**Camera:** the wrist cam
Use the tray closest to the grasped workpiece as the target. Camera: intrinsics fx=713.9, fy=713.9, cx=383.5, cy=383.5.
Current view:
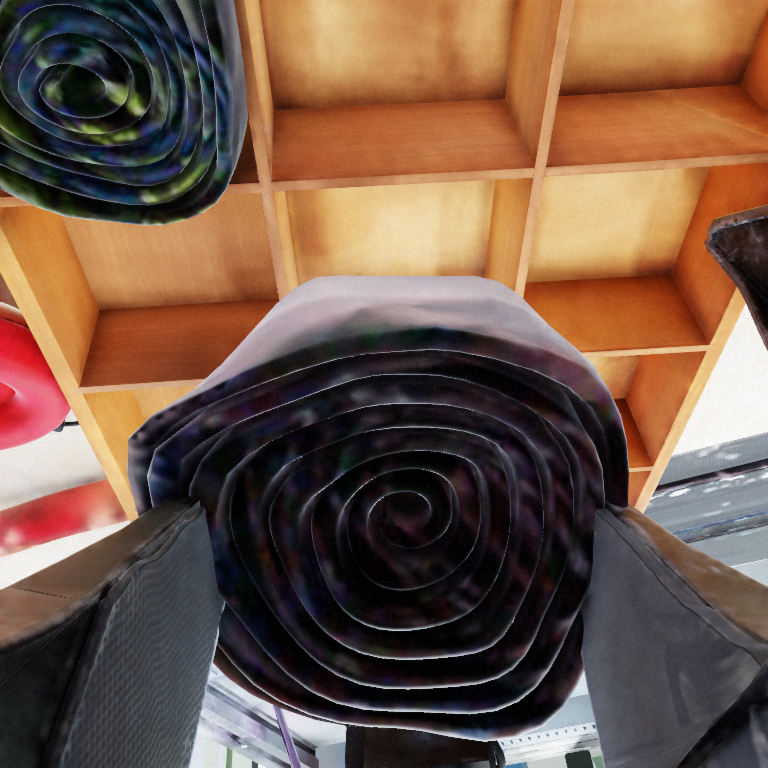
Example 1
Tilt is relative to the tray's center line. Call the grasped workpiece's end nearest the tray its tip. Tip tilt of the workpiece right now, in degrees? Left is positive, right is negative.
-3°
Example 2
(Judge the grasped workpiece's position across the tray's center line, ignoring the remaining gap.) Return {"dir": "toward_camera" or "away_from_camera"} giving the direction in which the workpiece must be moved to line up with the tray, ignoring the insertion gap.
{"dir": "away_from_camera"}
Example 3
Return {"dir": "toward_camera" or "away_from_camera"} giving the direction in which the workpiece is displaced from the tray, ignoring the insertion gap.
{"dir": "toward_camera"}
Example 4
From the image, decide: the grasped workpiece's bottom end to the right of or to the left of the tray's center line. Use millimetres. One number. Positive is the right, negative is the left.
-7
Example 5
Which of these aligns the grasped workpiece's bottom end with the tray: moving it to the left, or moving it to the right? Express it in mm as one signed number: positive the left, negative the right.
-7
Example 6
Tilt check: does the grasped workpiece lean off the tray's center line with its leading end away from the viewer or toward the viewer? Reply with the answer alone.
away
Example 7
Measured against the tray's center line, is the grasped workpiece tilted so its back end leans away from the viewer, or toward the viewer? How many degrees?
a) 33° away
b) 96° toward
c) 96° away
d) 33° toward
d
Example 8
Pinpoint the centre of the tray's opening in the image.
(403, 285)
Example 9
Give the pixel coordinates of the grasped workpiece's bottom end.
(400, 422)
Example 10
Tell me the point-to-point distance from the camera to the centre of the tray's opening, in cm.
25.3 cm
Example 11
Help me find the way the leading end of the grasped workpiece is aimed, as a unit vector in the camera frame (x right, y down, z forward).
[0.04, -0.28, 0.96]
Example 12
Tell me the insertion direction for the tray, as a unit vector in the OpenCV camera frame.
[-0.09, -0.74, 0.67]
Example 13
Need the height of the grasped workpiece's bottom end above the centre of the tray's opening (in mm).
70 mm
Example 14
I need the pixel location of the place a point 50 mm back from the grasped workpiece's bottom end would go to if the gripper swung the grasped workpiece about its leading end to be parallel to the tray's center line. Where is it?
(422, 593)
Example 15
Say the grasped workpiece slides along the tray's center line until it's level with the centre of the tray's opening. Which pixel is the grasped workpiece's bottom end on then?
(379, 262)
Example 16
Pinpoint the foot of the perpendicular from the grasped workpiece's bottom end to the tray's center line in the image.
(429, 443)
